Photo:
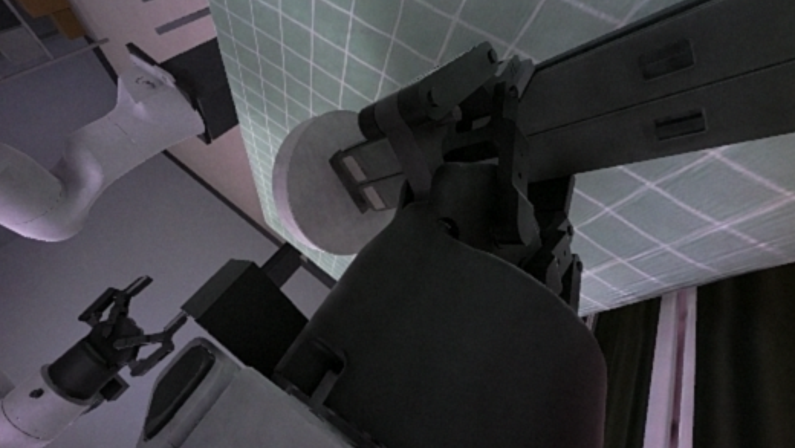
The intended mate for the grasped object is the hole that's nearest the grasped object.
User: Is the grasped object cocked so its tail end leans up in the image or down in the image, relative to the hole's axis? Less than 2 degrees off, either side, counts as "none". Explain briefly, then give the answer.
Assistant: Leading end at [358, 181]
50 mm back along its center line: [405, 167]
If it were straight, that would be at [402, 179]
The difference has a component of 12.7 px up in the image
At about 1.35 px/mm, that's 12.7 / 1.35 = 9.4 mm
Its tail end leans asin(9.4 / 50) = 11° that way, so its leading end points down in the image
Final answer: Up
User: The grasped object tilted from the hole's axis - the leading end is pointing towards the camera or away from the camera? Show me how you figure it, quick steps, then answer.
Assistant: If it were straight, the grasped object would be seen about 41° from end-on
It's seen about 47° from end-on
Its tail end leans 47 - 41 = 6° away from the camera, so its leading end points towards the camera
Final answer: Towards
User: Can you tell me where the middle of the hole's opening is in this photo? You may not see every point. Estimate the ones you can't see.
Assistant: [351, 183]
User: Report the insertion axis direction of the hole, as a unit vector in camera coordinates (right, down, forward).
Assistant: [-0.64, -0.01, 0.77]
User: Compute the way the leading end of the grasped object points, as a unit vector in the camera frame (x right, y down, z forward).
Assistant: [-0.69, 0.18, 0.70]
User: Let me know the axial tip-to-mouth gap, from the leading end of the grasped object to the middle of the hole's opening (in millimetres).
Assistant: 10.5 mm
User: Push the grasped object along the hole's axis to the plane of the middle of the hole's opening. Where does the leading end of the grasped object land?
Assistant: [351, 181]
